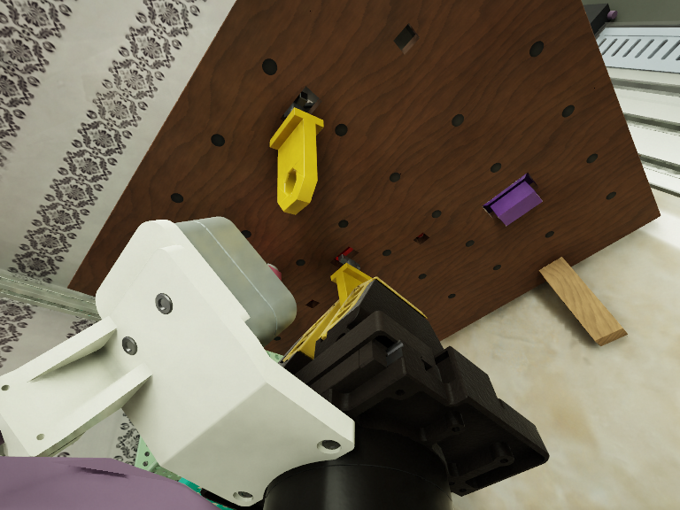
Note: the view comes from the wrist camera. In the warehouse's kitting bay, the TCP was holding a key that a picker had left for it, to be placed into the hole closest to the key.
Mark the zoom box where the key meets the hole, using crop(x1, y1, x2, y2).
crop(300, 210, 400, 310)
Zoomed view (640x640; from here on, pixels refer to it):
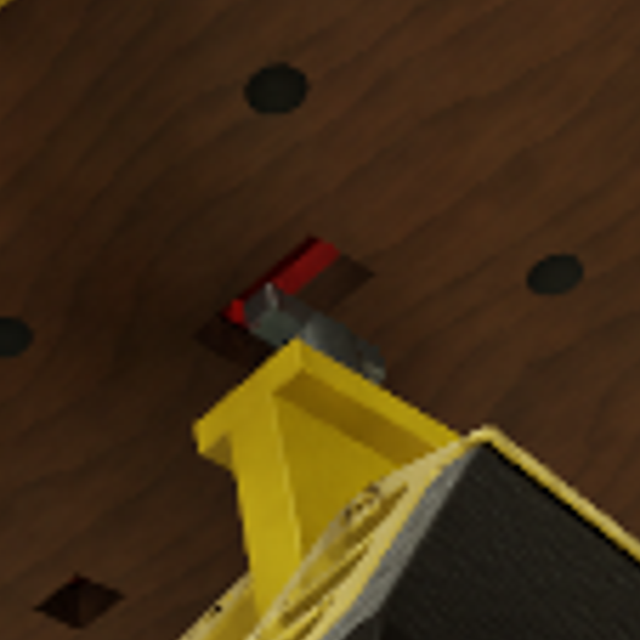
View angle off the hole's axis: 46 deg
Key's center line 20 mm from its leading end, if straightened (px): (345, 479)
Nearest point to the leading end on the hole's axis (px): (287, 333)
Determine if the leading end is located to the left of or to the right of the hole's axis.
Right
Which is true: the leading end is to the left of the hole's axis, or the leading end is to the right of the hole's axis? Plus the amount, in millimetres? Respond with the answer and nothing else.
Right, 2.6 mm
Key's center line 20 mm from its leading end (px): (343, 473)
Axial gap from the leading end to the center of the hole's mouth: 4.0 mm
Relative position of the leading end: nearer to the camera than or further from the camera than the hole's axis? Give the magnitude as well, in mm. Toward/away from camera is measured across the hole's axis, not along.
Nearer, 0.2 mm
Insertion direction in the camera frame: [-0.13, -0.70, 0.70]
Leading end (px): (312, 327)
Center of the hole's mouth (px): (281, 305)
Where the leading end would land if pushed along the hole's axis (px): (306, 299)
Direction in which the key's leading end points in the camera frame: [-0.12, -0.67, 0.74]
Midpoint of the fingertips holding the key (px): (383, 569)
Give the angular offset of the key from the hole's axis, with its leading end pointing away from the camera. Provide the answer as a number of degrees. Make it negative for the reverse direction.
3
